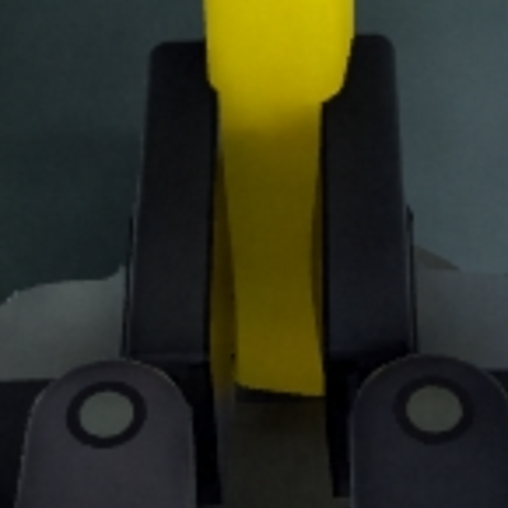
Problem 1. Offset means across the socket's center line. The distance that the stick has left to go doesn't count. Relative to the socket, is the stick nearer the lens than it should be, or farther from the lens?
Nearer
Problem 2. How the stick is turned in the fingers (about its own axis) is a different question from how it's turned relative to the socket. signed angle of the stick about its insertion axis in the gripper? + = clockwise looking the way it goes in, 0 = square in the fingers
+10°
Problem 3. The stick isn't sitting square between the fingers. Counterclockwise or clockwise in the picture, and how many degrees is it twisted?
Clockwise, 10°
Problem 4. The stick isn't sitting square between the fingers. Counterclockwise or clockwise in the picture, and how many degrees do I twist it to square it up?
Counterclockwise, 10°
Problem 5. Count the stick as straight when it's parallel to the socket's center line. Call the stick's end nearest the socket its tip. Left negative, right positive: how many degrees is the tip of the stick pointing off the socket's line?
-3°
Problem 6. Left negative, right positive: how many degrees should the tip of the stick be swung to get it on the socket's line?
3°
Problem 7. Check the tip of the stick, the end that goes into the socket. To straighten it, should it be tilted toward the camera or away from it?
Toward the camera
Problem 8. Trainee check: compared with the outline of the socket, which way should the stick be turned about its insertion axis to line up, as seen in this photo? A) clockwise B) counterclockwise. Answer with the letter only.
B
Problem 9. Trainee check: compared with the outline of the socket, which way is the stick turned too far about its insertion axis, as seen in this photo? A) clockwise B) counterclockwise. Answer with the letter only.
A
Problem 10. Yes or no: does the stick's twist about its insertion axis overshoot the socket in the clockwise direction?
Yes
